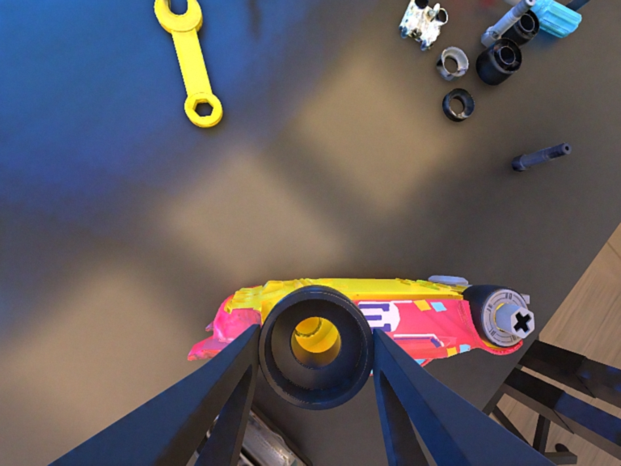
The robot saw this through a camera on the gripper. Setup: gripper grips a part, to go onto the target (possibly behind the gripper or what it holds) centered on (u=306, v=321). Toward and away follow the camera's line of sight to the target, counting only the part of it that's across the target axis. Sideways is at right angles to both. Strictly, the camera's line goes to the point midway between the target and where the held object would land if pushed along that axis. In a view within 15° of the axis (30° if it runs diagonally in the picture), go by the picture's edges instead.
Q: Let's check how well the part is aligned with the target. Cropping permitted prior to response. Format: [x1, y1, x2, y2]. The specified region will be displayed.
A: [230, 260, 360, 390]
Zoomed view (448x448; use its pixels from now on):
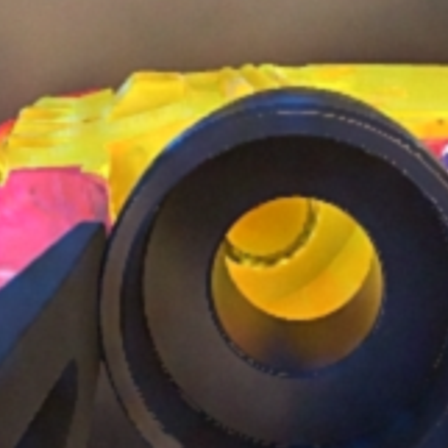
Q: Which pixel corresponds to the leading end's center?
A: (297, 241)
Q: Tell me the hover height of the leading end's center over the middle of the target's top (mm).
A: 26
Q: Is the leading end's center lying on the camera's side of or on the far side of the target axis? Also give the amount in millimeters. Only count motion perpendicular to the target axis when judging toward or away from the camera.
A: 3 mm to the camera's side
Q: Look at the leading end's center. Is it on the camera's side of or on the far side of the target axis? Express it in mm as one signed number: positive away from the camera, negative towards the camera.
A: -3
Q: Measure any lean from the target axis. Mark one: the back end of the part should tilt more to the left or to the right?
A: right
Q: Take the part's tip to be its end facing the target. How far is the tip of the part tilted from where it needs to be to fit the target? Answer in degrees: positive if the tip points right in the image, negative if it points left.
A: +11°
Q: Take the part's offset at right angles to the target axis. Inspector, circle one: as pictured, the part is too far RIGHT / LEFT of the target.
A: Right
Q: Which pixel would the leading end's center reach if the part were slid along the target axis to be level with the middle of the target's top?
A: (265, 191)
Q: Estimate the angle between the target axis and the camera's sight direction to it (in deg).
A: 19
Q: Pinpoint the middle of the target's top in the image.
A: (264, 210)
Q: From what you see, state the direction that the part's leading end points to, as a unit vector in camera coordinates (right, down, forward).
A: [0.03, 0.06, 1.00]
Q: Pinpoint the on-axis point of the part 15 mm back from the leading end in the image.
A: (296, 283)
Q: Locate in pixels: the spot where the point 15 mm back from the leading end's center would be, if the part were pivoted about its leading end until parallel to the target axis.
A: (323, 281)
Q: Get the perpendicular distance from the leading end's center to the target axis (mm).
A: 3
